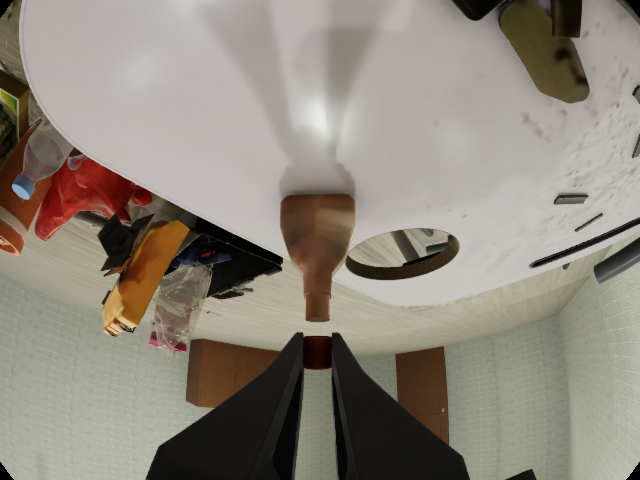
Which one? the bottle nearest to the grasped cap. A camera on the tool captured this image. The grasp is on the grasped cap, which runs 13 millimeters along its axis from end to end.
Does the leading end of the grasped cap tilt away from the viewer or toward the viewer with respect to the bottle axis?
Toward

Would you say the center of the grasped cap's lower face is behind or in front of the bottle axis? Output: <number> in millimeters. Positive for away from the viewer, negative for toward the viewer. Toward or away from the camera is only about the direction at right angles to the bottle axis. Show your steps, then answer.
Leading end at (317, 336), bottle at (317, 319)
Gap along the axis ≈ 4.9 mm
Pushed straight on, it lands at (317, 324)
Its miss has a component of 5.0 px away from the viewer
Scale that way ≈ 0.51 px/mm
Offset = 5.0 / 0.51 = 9.8 mm
Answer: 9.8

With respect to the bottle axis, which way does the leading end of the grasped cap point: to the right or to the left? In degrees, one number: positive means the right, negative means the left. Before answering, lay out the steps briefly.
Leading end at (317, 336)
10 mm back along its center line: (317, 360)
If it were straight, that would be at (317, 360)
The difference has a component of 0.1 px to the left
At about 2.49 px/mm, that's 0.1 / 2.49 = 0.0 mm
Its tail end leans asin(0.0 / 10) = 0° that way
Answer: 0

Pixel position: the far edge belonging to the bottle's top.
(317, 322)

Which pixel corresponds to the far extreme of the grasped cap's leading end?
(317, 335)

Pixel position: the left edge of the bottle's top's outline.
(305, 319)

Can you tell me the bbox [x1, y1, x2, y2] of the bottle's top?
[305, 317, 329, 322]

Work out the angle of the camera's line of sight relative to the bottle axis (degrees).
78°

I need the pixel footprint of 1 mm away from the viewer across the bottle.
0.6

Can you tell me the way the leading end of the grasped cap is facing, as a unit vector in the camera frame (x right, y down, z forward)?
[0.00, -0.95, 0.31]
